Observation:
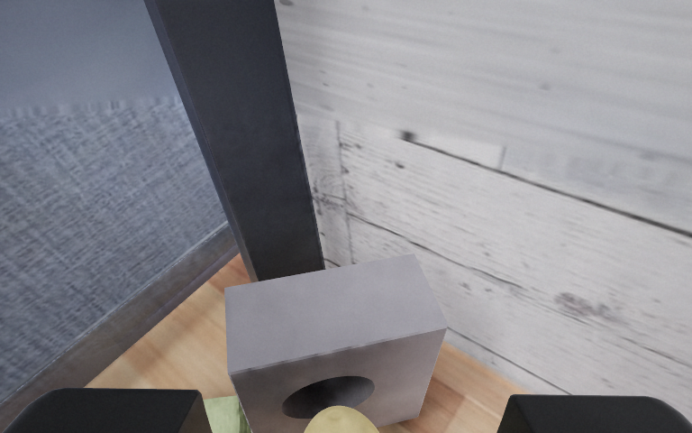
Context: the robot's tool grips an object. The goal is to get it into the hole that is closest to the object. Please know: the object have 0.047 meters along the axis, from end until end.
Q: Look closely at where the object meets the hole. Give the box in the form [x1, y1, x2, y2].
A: [240, 243, 430, 433]
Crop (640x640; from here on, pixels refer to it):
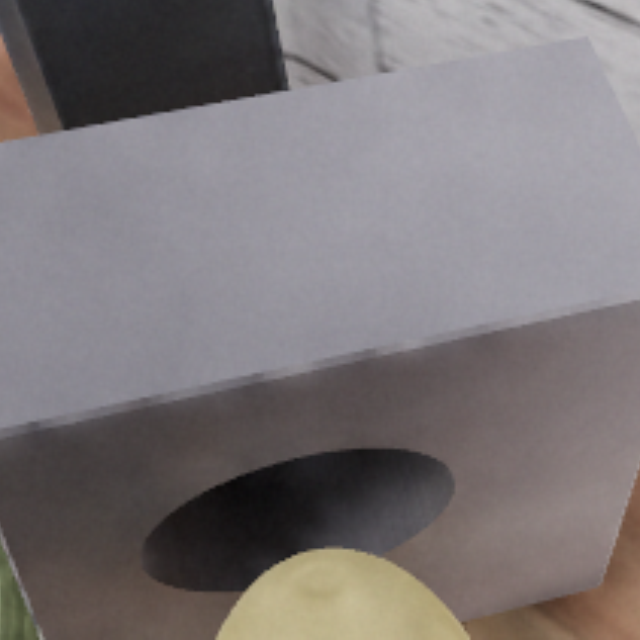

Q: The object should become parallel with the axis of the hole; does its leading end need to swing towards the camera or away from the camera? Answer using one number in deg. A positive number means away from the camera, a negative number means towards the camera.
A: -3

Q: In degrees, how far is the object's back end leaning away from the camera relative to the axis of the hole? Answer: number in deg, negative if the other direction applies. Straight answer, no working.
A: -3

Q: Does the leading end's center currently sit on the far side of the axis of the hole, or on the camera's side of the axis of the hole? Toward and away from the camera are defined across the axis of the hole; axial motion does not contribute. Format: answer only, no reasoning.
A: Far side

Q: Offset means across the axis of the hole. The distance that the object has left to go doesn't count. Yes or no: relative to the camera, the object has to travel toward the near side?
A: Yes

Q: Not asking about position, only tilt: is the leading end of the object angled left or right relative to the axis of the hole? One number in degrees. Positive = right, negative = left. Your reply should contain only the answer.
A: -1

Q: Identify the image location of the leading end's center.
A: x=308, y=560

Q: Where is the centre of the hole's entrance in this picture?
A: x=300, y=524

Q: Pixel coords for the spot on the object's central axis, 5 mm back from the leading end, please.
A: x=318, y=604

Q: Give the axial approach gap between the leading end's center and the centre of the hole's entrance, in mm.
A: 2.5 mm

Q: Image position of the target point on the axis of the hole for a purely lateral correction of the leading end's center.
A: x=305, y=546

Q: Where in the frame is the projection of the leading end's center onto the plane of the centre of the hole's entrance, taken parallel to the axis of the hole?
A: x=303, y=538
